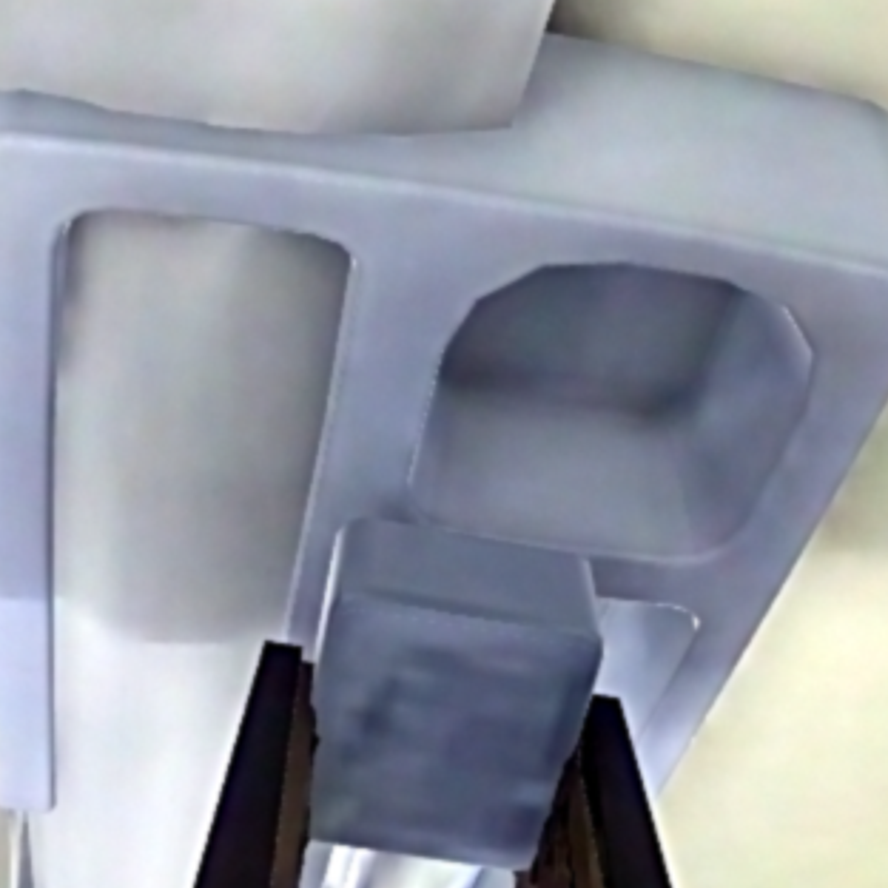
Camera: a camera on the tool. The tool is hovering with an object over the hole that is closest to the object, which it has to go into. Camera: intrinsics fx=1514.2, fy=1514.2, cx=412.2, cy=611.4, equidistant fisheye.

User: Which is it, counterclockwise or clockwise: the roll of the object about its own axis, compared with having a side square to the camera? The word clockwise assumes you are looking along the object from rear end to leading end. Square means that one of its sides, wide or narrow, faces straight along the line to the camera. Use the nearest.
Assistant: Clockwise
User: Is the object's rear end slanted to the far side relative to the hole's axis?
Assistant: No
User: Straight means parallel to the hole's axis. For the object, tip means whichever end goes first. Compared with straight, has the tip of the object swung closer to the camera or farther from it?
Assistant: farther
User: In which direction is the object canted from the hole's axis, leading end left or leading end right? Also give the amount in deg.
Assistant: 1 degree left
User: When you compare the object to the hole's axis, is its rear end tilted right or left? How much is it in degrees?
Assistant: 1 degree right
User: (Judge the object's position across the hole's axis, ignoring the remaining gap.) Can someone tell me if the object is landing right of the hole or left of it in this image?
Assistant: It's landing left of it.
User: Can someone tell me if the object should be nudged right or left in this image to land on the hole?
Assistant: It should be nudged right.
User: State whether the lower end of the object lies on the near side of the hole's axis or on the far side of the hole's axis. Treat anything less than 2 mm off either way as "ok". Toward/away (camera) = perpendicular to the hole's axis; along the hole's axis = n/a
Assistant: Far side
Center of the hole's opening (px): [610, 437]
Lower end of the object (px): [440, 652]
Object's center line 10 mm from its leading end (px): [441, 704]
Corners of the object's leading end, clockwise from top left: [342, 506], [596, 550], [527, 781], [297, 744]
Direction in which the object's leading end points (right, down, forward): [0.01, -0.53, 0.85]
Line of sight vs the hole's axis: 46 degrees
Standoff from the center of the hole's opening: 7.6 mm
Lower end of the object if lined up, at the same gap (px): [617, 492]
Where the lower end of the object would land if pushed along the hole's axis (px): [439, 598]
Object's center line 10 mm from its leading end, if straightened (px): [442, 727]
